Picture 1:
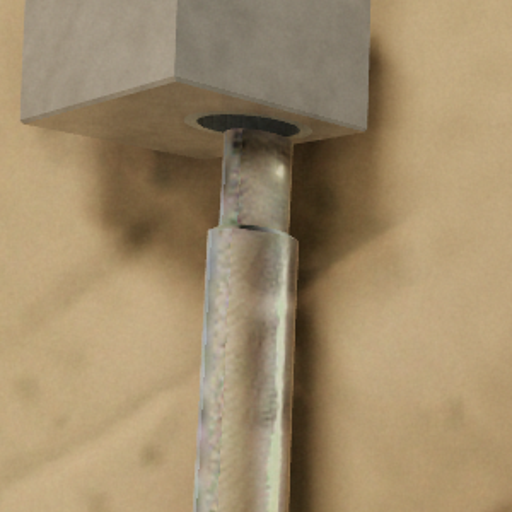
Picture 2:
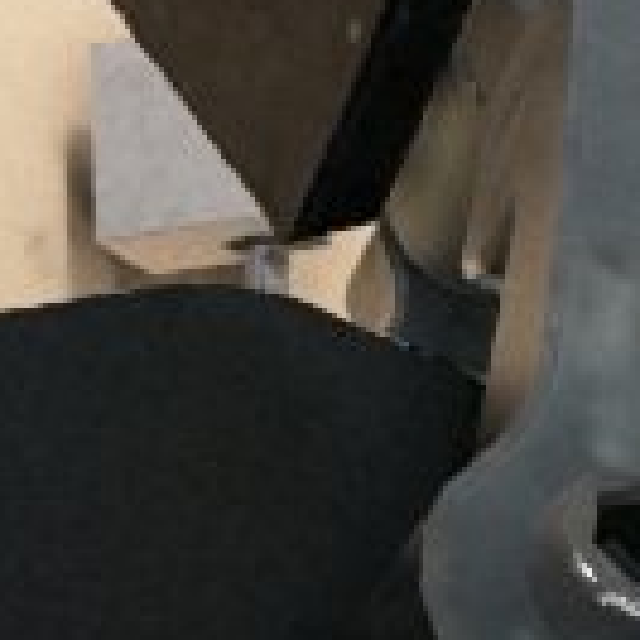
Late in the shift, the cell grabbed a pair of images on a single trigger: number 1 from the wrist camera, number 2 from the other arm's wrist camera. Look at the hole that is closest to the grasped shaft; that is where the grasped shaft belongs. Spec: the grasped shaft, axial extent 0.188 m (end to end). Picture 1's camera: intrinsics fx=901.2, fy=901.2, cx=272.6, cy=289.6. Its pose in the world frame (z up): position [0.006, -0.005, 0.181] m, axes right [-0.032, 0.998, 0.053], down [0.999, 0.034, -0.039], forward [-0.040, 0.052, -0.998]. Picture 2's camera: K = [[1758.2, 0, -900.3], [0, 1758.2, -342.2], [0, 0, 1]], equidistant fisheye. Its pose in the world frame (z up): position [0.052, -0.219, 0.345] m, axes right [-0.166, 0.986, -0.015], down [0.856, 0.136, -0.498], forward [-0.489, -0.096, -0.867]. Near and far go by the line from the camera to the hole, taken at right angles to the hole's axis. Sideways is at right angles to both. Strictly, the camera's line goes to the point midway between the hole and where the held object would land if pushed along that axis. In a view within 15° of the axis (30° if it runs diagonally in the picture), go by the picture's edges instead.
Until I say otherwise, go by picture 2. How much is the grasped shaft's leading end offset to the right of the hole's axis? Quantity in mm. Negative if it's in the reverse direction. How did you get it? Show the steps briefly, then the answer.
Leading end at (268, 251), hole at (261, 243)
Gap along the axis ≈ 1.6 mm
Pushed straight in, it lands at (267, 243)
Its miss has a component of 6.8 px to the right
Scale that way ≈ 4.68 px/mm
Offset = 6.8 / 4.68 = 1.5 mm
So: +1.5
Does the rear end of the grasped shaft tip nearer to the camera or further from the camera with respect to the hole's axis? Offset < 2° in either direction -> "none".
none
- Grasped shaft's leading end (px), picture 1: (259, 136)
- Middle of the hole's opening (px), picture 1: (249, 126)
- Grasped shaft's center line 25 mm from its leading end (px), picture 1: (252, 290)
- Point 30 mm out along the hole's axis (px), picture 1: (243, 311)
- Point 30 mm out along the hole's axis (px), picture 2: (263, 389)
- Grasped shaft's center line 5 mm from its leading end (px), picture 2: (268, 275)
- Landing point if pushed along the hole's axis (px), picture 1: (259, 126)
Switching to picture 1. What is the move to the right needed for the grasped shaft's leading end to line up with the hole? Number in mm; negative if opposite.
-1.6
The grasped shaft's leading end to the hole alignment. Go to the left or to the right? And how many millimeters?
1.6 mm left
